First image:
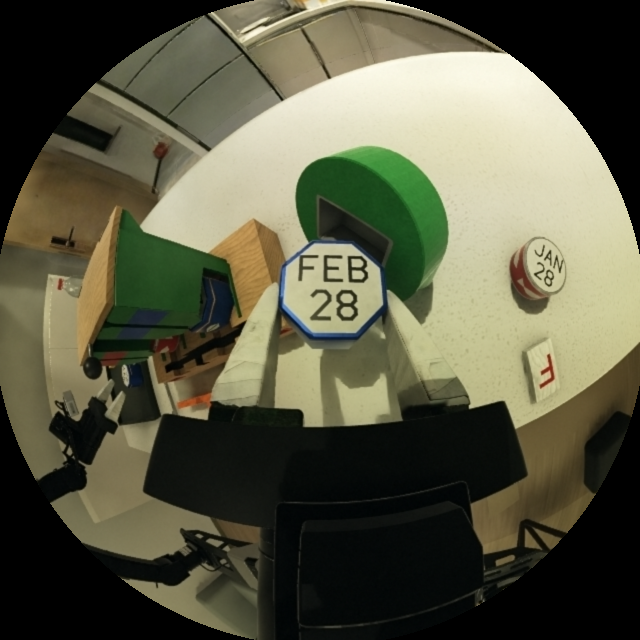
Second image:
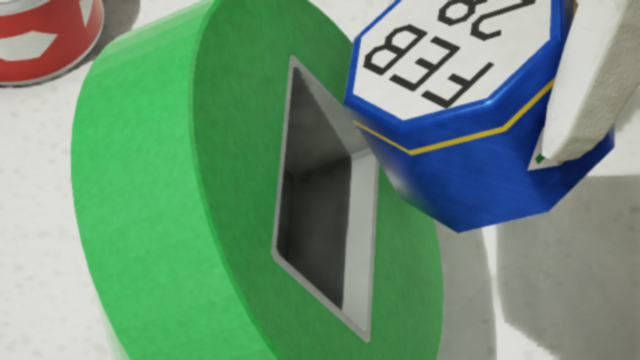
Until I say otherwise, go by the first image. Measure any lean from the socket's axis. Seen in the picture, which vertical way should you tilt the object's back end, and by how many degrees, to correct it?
Up, 3°

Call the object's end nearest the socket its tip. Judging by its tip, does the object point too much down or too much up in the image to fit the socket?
up

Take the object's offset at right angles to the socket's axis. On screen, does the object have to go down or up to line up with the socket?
Up

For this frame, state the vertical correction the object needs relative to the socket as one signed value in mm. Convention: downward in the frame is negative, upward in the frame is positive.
+20.5 mm

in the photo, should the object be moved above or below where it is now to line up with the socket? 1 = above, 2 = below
1

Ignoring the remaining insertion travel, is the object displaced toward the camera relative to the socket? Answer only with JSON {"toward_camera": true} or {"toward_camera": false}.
{"toward_camera": true}

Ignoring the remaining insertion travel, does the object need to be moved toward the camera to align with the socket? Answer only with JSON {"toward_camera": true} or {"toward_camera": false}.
{"toward_camera": false}

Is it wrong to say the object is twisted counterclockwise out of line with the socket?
Yes

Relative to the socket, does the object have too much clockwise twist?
Yes.

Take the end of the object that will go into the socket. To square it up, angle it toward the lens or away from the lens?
Away from the lens

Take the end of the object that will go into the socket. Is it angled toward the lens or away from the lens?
Toward the lens
